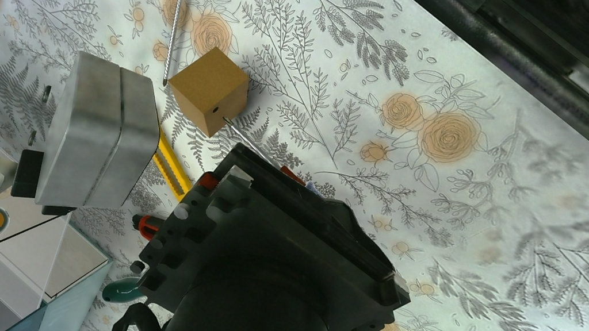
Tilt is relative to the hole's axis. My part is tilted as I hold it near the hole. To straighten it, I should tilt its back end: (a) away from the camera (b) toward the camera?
b
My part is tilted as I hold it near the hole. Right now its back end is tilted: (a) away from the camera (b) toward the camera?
a
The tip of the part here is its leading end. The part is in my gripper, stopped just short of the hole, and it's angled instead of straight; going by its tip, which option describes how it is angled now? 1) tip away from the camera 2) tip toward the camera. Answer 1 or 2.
2
